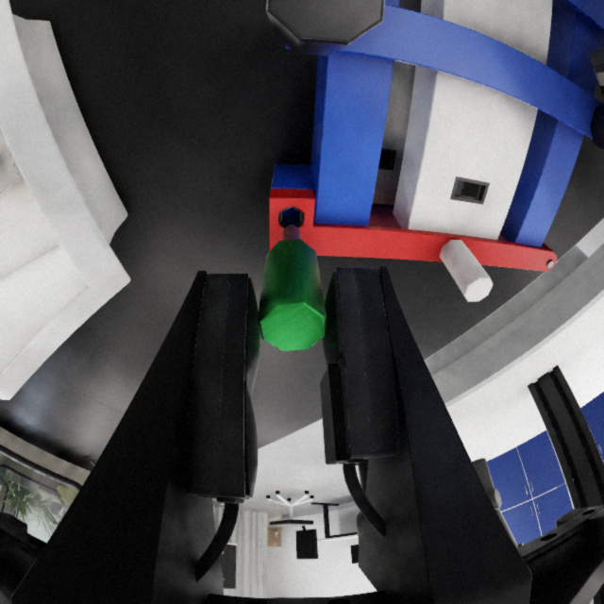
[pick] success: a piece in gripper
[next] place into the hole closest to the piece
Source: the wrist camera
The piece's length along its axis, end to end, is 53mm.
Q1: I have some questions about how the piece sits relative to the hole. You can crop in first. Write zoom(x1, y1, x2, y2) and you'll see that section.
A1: zoom(230, 190, 330, 290)
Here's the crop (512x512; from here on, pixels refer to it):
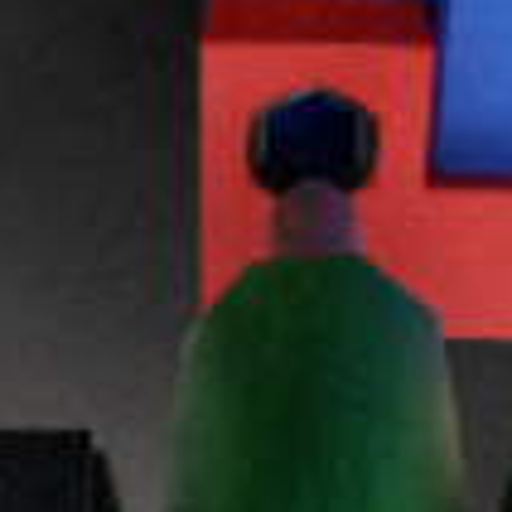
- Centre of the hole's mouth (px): (312, 148)
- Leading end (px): (313, 195)
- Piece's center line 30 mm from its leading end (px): (316, 419)
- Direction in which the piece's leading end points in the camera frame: [-0.03, -0.60, 0.80]
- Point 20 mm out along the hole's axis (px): (313, 298)
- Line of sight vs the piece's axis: 23 degrees
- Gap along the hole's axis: 0.003 m
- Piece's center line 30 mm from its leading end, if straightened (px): (316, 462)
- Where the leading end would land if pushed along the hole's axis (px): (313, 175)
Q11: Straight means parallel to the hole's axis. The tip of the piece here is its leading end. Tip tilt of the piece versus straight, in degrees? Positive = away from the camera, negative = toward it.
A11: +5°
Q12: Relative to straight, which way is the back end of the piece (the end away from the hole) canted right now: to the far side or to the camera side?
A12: Camera side
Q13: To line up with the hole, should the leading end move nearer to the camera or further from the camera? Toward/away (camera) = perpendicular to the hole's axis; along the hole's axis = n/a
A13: Nearer
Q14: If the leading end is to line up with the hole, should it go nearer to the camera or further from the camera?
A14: Nearer
